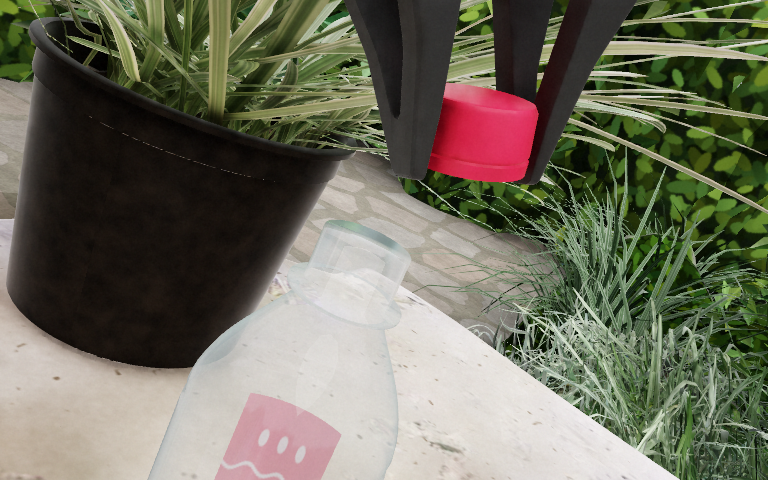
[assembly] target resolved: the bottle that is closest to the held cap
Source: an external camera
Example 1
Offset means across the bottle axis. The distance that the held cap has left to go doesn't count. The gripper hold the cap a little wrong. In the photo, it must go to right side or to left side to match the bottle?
Left side
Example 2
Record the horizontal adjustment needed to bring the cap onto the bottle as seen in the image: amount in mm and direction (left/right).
14.6 mm left
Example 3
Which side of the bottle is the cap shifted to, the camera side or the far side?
The far side, 6.8 mm.
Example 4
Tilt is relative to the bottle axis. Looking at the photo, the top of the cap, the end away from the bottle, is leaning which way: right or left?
left
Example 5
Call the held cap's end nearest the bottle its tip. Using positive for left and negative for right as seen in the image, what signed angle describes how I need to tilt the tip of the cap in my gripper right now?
13°
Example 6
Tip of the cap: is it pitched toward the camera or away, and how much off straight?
Away, 5°
